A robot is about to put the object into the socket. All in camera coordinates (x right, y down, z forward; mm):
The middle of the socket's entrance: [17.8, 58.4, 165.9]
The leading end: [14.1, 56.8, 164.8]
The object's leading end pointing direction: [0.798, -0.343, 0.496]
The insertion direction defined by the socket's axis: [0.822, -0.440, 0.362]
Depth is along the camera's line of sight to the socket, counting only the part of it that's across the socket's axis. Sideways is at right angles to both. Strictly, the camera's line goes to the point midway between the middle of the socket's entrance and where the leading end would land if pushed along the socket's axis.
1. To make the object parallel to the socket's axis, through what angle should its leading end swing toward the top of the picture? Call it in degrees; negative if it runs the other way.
+1.1
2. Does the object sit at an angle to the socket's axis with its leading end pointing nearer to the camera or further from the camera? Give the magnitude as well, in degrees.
Further, 9.5°
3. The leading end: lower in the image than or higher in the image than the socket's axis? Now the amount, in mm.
Higher, 2.9 mm
